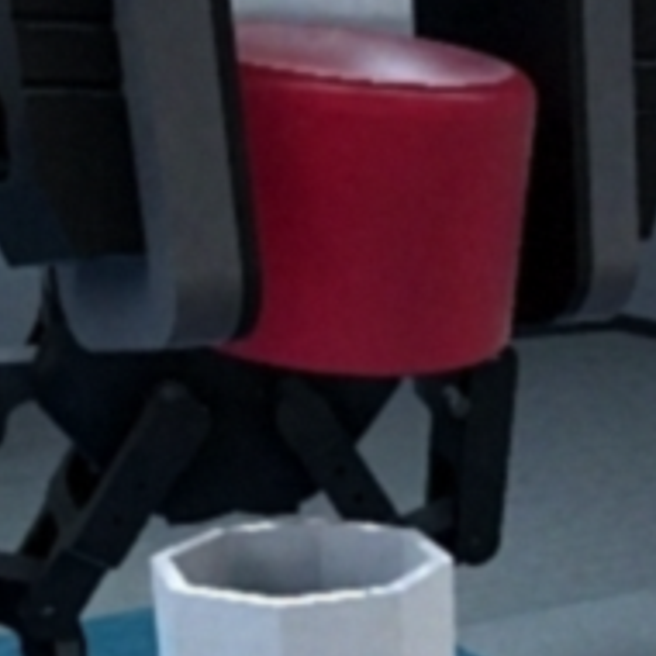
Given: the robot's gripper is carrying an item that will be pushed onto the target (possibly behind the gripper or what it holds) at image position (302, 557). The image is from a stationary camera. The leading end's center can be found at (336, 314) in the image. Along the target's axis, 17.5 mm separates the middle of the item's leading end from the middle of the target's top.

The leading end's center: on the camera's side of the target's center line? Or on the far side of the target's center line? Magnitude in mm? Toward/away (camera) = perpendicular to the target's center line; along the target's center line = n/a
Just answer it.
Far side, 13.0 mm
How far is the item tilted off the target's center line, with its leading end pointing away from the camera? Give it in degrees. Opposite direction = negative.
+9.8
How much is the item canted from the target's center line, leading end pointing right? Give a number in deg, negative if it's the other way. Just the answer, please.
-5.3
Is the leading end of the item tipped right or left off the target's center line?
Left
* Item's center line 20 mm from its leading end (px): (350, 62)
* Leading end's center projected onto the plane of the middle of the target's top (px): (344, 514)
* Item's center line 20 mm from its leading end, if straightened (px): (325, 57)
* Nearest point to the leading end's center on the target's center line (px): (290, 338)
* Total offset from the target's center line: 13.5 mm
